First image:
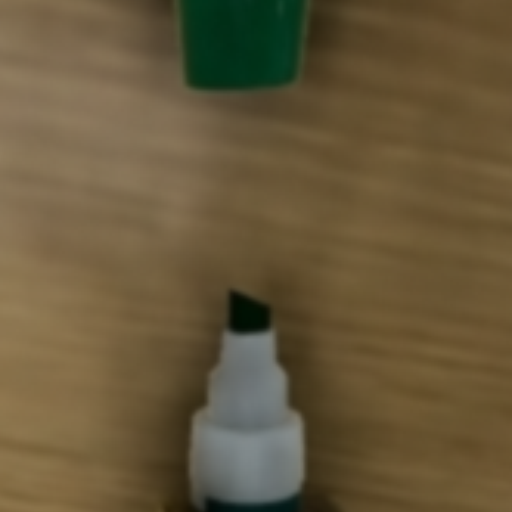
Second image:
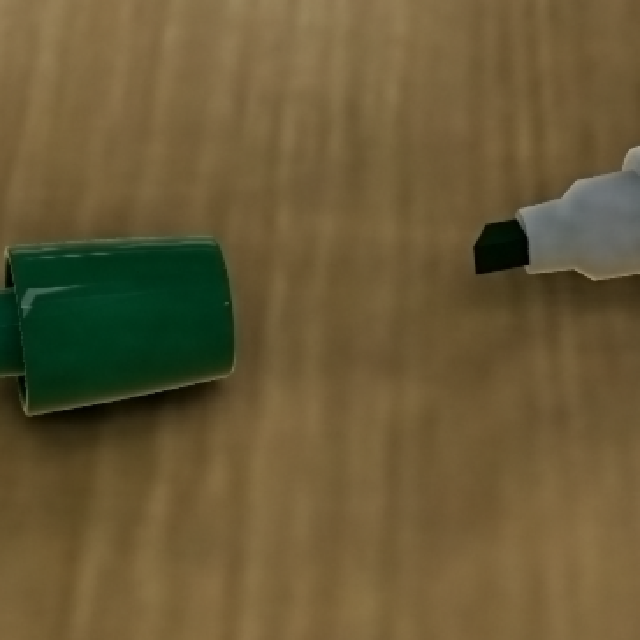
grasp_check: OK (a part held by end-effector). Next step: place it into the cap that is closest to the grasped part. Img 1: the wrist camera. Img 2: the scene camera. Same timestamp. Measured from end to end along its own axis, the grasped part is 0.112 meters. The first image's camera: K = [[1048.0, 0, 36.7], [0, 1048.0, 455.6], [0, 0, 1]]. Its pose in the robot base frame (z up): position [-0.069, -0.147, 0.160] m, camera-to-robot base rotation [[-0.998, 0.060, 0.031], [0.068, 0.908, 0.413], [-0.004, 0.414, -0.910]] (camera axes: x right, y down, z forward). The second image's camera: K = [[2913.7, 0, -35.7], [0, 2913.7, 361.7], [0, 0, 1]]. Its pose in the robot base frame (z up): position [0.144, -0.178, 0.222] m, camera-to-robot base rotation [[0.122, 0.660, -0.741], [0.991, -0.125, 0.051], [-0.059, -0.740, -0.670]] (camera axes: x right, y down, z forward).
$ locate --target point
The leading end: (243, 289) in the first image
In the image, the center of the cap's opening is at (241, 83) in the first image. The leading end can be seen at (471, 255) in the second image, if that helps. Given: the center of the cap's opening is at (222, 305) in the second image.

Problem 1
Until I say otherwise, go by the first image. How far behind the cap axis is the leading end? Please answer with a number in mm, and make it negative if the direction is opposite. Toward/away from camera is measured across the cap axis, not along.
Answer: -2.5
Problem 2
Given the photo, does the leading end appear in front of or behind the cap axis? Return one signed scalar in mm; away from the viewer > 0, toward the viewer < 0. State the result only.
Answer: -2.5
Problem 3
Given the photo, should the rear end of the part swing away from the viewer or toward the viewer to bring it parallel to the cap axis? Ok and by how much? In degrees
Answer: 6 deg away
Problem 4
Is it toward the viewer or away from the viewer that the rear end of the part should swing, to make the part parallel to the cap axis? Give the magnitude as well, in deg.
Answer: 6 deg away
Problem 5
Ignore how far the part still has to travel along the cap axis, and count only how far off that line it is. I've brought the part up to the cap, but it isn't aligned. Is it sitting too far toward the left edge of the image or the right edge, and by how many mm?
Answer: The right edge, 0.7 mm
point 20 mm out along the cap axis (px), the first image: (239, 230)
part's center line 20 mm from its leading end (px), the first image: (240, 421)
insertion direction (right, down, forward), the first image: [-0.07, -0.91, -0.42]
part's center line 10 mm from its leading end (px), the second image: (561, 239)
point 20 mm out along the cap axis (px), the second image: (400, 283)
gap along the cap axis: 27.9 mm
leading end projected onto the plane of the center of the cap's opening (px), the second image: (222, 286)
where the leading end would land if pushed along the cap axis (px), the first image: (246, 85)
